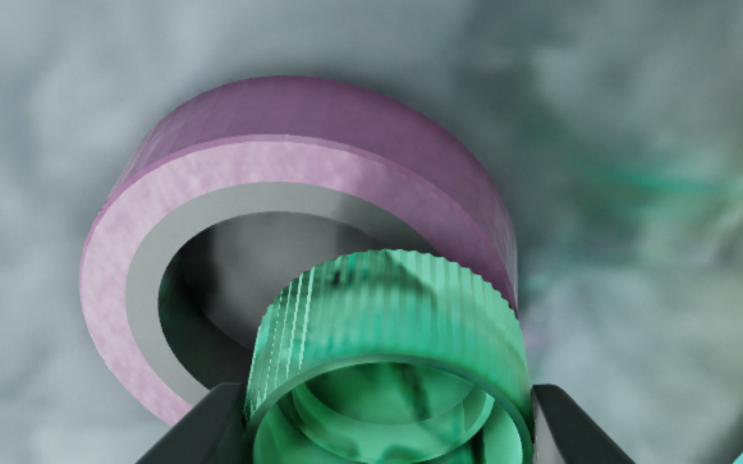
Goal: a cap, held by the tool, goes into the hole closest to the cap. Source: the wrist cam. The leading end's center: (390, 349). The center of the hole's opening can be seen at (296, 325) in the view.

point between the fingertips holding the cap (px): (388, 427)
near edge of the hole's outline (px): (315, 214)
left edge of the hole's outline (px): (157, 298)
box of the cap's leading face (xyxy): [257, 243, 522, 441]
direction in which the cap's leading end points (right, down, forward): [-0.01, -0.53, 0.85]
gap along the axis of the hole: 2.8 mm
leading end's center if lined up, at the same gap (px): (292, 340)
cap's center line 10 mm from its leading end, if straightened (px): (381, 412)
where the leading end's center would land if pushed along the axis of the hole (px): (392, 333)

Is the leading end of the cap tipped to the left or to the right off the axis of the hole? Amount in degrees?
5° left

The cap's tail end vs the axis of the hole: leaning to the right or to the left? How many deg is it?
5° right

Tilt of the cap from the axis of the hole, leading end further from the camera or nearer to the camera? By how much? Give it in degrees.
1° further

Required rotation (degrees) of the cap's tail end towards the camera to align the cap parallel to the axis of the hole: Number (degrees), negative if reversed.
-1
